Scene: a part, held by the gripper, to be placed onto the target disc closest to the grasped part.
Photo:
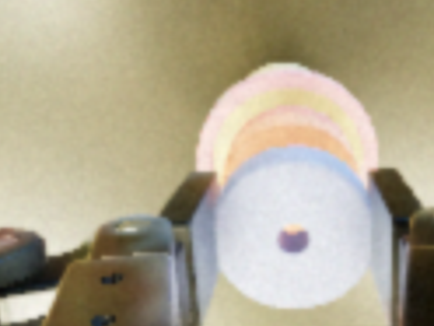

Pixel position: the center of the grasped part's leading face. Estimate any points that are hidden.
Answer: (293, 218)
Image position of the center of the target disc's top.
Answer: (291, 192)
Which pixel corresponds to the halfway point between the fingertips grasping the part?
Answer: (293, 212)
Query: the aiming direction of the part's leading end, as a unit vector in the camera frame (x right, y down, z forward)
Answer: [0.02, -0.40, 0.91]
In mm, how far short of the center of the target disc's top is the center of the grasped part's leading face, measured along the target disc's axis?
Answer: 15.6 mm
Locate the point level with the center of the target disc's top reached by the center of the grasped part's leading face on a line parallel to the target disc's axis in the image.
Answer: (289, 192)
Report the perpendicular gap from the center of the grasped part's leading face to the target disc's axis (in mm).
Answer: 0.5
